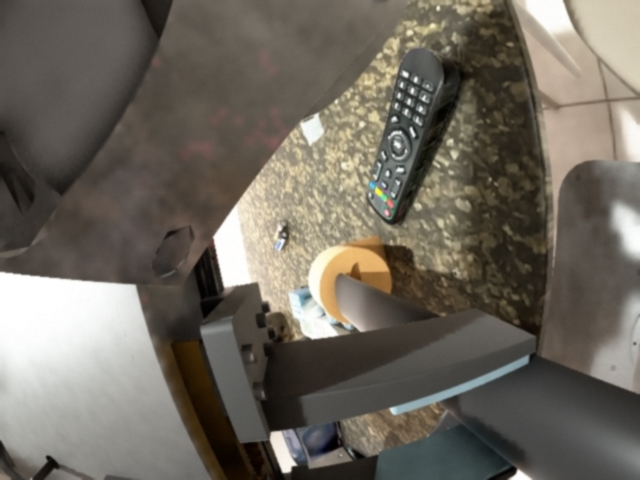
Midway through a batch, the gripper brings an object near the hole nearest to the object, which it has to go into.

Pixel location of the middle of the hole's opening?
[356, 286]
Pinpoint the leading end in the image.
[340, 297]
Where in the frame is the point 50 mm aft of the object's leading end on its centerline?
[361, 312]
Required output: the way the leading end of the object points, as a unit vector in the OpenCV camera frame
[-0.20, -0.02, 0.98]
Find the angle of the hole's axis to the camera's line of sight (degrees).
22.1°
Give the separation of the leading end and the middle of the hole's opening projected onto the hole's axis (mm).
2 mm
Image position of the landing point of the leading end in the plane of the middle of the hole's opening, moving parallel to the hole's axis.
[339, 296]
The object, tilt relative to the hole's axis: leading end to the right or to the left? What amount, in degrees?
Right, 0.9°
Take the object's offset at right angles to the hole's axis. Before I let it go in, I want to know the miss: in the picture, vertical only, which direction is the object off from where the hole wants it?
Down
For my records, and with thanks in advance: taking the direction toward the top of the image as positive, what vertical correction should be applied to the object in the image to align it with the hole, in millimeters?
+7 mm
